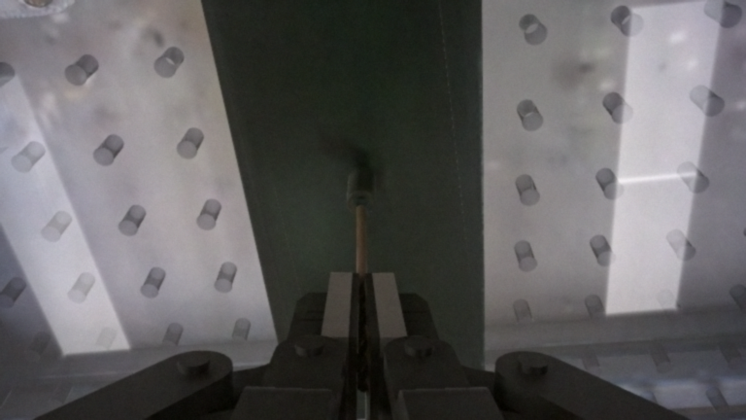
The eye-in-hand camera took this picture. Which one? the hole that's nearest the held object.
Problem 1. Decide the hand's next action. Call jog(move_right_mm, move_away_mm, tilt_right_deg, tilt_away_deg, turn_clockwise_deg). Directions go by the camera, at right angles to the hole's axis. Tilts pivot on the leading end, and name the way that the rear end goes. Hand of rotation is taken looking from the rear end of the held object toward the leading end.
jog(-0.1, 0.2, -2, -6, 0)
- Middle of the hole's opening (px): (361, 203)
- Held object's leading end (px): (361, 208)
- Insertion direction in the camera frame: [0.01, -0.52, 0.85]
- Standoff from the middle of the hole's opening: 0.003 m
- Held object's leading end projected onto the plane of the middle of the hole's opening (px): (361, 203)
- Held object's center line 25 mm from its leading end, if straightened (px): (358, 262)
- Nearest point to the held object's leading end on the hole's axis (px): (360, 208)
